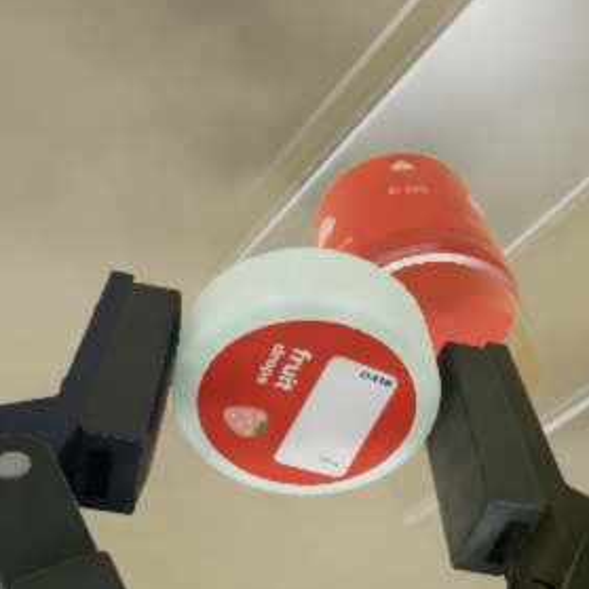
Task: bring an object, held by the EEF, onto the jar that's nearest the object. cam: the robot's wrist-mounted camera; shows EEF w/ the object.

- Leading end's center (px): [303, 356]
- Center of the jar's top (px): [438, 384]
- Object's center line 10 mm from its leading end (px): [304, 384]
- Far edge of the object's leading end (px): [324, 443]
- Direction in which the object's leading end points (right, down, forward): [0.03, -0.58, 0.81]
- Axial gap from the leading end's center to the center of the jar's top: 3.1 mm
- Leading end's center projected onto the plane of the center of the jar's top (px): [303, 347]
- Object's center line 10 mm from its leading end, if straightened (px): [304, 385]
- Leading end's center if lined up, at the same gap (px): [440, 392]

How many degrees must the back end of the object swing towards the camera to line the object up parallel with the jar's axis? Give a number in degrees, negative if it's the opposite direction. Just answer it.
-1

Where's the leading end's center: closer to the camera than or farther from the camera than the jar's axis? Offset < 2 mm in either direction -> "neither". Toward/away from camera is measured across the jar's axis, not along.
Closer
